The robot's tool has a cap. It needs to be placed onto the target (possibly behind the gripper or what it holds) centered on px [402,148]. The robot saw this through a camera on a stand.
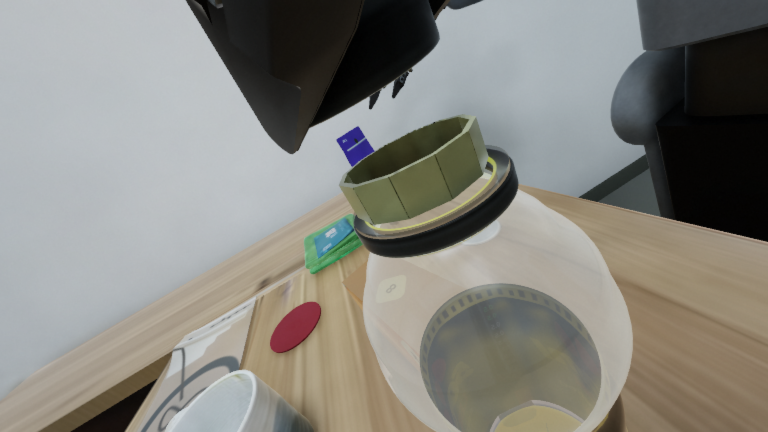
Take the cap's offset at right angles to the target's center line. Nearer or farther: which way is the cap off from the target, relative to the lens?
Farther
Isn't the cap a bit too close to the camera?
No
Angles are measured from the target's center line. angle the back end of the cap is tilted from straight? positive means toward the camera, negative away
+11°
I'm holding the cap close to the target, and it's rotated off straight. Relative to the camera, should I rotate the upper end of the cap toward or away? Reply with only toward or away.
away
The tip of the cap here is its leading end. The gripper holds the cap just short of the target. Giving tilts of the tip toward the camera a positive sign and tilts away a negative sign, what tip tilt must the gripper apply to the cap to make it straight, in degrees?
+11°
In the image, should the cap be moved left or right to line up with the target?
Right
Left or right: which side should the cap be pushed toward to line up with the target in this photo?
right
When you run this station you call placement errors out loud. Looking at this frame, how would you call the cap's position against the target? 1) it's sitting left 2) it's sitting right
1
